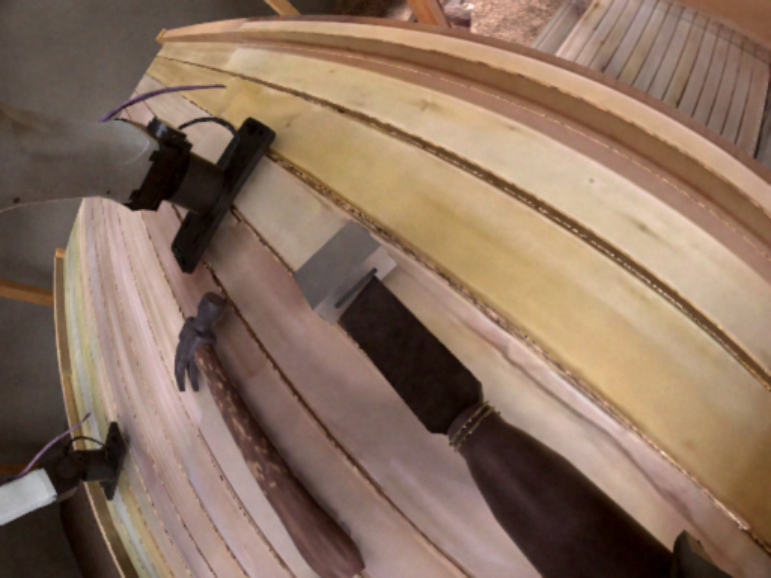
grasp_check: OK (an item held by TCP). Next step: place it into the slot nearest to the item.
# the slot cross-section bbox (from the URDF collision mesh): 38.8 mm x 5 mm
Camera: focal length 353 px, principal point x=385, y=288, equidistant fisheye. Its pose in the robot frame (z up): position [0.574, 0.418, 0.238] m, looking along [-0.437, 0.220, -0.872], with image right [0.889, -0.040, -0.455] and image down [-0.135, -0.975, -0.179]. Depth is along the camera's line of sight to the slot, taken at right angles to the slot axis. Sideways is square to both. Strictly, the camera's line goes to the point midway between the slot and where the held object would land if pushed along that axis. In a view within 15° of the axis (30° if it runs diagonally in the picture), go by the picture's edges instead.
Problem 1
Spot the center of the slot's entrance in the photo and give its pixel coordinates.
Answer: x=355, y=288
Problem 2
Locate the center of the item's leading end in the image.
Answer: x=356, y=296
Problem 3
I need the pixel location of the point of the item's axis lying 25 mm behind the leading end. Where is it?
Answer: x=374, y=316
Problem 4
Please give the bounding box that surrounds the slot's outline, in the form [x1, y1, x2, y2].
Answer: [332, 266, 378, 309]
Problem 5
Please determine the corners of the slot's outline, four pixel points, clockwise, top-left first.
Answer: x=332, y=306, x=375, y=266, x=378, y=270, x=337, y=309
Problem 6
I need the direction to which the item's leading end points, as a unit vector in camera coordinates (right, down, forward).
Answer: [-0.49, -0.47, 0.73]
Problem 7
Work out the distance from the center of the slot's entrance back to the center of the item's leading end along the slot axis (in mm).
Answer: 4.1
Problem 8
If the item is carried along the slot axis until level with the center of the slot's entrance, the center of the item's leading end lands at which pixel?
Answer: x=354, y=293
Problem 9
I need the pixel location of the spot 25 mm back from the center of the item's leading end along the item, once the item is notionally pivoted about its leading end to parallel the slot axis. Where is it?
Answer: x=373, y=317
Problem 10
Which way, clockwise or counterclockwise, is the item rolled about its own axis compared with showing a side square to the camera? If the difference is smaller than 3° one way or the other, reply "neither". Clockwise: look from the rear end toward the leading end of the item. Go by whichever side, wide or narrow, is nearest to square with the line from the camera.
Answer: counterclockwise
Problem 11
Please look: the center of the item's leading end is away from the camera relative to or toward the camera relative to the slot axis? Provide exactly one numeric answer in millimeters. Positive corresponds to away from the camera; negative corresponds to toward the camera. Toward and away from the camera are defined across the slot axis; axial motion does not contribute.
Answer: 2.7
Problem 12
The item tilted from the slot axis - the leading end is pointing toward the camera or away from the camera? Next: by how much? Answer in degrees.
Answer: 0°
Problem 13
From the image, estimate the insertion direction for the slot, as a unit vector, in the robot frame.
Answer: [-0.68, 0.66, -0.33]
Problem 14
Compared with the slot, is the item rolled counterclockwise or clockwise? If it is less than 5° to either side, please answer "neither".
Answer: counterclockwise
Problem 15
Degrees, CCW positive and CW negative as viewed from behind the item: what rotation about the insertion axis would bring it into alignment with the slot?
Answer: -9°
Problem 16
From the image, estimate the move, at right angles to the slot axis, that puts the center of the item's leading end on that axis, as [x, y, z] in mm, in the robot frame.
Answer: [2.5, 3.3, 1.4]
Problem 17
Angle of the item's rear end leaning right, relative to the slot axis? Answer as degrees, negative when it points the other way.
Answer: 1
